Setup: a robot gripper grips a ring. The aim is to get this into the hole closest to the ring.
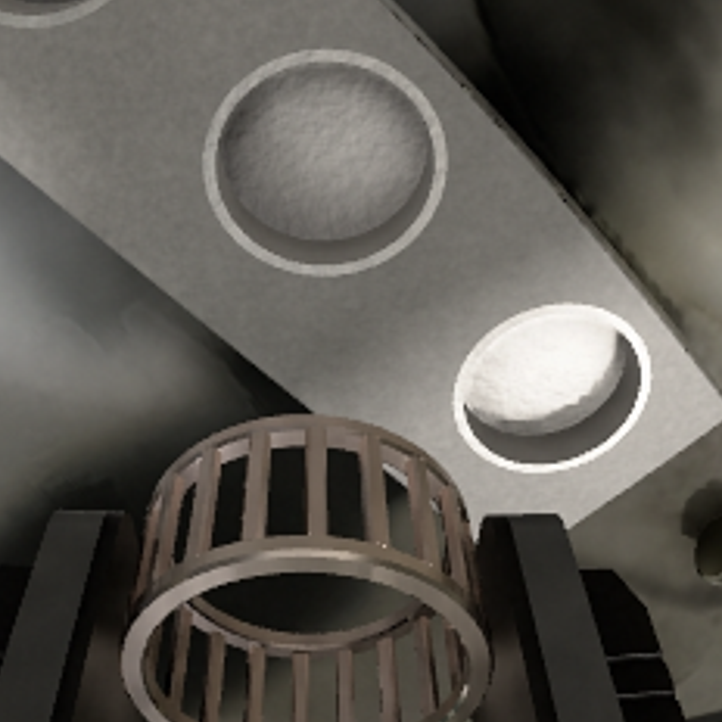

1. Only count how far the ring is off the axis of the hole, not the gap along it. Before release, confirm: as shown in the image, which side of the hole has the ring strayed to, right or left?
Left

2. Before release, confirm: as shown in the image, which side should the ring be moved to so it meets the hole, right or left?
Right

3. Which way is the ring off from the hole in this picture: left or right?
left

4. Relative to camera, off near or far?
Far

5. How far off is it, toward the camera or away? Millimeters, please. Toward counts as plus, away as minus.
-10.4 mm

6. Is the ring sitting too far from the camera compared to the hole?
Yes
